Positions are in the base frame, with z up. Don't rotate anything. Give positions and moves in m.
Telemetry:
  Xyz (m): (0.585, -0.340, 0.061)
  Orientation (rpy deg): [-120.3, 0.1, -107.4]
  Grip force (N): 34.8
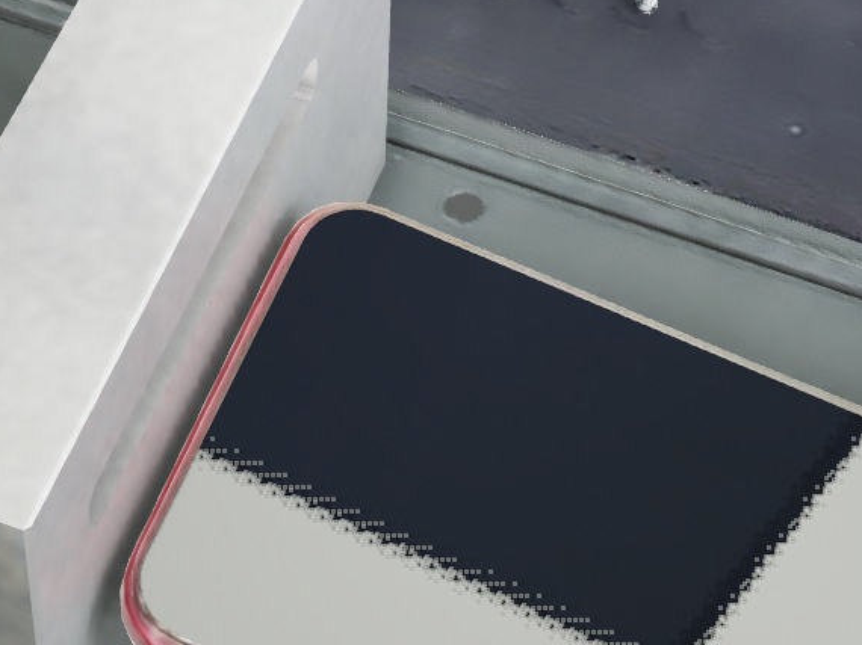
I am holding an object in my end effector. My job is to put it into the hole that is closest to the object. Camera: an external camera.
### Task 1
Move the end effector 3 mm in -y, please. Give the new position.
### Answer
(0.585, -0.343, 0.061)
